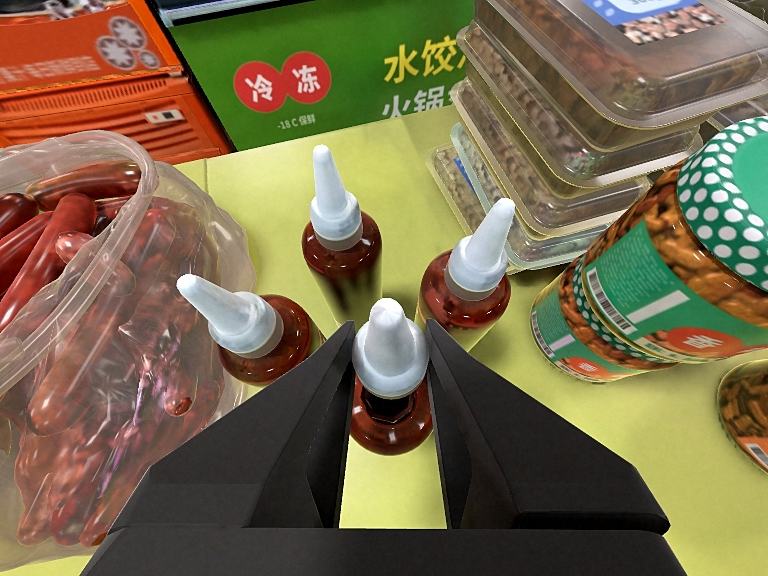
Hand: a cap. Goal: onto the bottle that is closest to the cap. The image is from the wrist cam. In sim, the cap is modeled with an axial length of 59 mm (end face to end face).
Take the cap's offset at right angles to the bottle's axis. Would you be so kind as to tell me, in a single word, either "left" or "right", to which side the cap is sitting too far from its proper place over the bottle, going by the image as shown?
right
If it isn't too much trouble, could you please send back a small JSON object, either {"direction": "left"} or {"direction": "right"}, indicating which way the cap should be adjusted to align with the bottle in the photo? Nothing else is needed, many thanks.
{"direction": "left"}
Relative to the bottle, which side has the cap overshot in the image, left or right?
Right
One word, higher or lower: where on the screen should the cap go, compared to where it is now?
lower
